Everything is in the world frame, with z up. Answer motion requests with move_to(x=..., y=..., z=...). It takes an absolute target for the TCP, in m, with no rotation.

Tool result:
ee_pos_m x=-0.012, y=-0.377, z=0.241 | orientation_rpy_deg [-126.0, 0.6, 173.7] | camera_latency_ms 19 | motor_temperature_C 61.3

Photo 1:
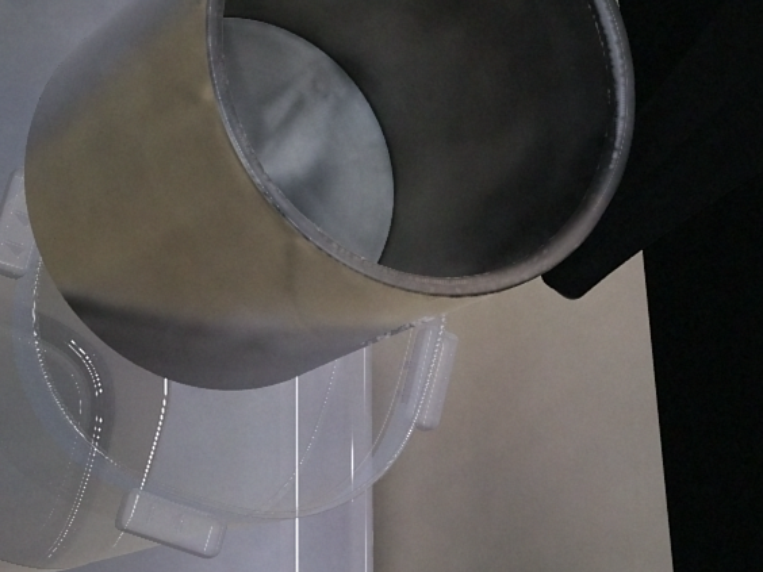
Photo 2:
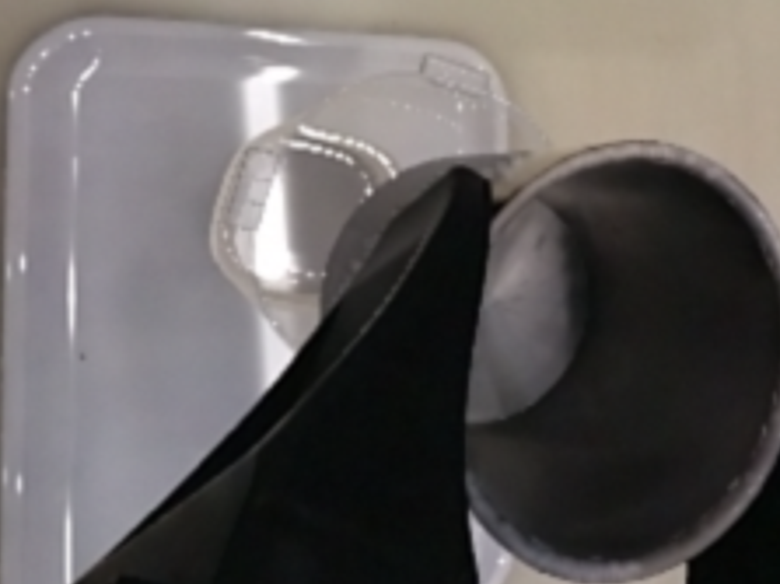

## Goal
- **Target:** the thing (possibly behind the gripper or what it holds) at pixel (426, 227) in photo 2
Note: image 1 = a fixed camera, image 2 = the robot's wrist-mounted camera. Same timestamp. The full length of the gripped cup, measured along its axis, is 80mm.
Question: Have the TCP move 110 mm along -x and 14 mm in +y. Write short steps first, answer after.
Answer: Now at x=-0.012, y=-0.377, z=0.241
Move by x=-0.110, y=0.014, z=0.000
x: -0.012 - 0.110 = -0.122
y: -0.377 + 0.014 = -0.363
z: 0.241 + 0.000 = 0.241
Answer: move_to(x=-0.122, y=-0.363, z=0.241)
